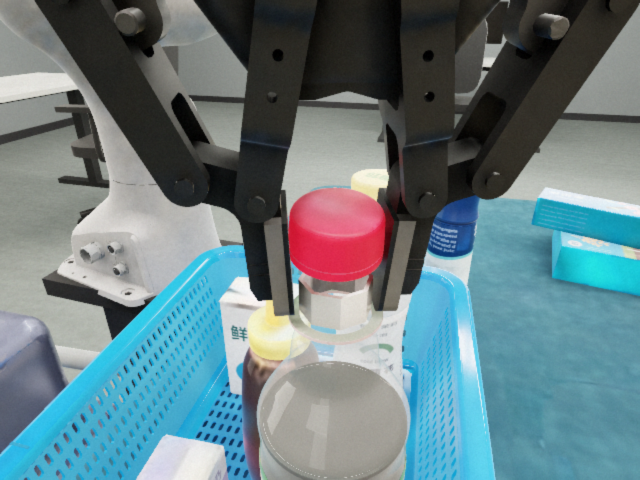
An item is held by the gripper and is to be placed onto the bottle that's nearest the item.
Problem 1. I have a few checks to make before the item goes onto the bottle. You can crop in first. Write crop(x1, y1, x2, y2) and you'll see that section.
crop(280, 150, 450, 320)
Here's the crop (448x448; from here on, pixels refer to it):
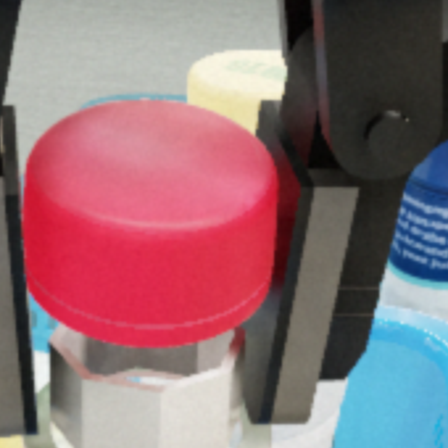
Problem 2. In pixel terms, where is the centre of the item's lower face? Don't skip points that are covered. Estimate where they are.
(145, 264)
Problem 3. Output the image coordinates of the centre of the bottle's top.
(148, 335)
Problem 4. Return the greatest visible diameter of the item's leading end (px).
249 px
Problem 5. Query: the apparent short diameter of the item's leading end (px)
156 px
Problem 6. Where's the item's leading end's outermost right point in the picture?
(270, 269)
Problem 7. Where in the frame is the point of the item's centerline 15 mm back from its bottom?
(151, 162)
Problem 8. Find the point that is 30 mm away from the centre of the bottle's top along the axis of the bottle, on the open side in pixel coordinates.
(153, 113)
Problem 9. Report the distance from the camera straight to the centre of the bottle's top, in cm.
14.4 cm
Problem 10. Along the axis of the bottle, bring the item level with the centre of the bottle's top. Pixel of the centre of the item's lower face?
(144, 334)
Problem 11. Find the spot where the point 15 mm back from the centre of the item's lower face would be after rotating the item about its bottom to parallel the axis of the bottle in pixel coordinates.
(148, 151)
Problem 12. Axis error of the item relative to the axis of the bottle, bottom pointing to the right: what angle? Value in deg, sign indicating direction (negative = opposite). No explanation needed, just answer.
-1.7
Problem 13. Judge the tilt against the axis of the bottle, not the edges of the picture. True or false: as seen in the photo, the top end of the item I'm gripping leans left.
False
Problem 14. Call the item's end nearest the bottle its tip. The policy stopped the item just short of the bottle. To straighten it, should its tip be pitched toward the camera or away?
Its tip should be pitched toward the camera.
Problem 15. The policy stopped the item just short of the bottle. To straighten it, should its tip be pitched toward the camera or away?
Its tip should be pitched toward the camera.
